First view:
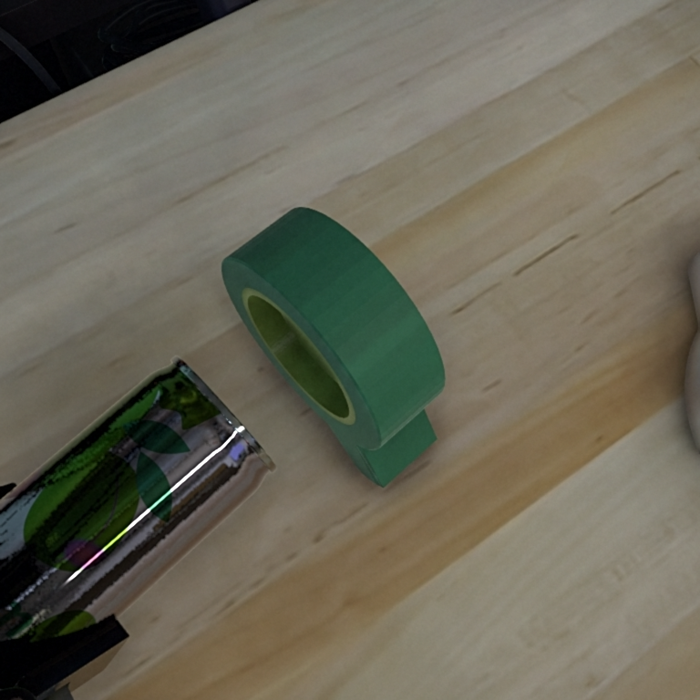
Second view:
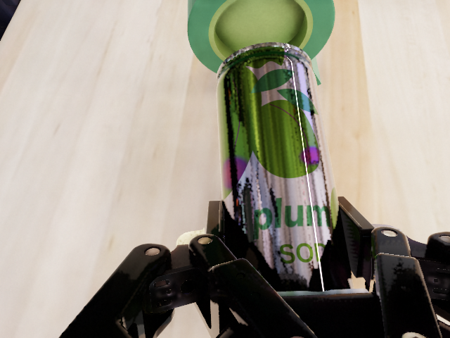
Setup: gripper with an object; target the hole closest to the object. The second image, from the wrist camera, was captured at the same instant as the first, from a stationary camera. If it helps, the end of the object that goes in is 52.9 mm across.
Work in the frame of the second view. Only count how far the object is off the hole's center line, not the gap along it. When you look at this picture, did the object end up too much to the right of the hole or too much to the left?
left
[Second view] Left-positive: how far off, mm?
0.7 mm
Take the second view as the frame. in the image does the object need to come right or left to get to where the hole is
right
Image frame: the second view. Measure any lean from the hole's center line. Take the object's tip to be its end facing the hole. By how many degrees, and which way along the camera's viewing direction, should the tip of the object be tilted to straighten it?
5° away from the camera
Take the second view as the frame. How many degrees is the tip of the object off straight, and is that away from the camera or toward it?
5°, toward the camera
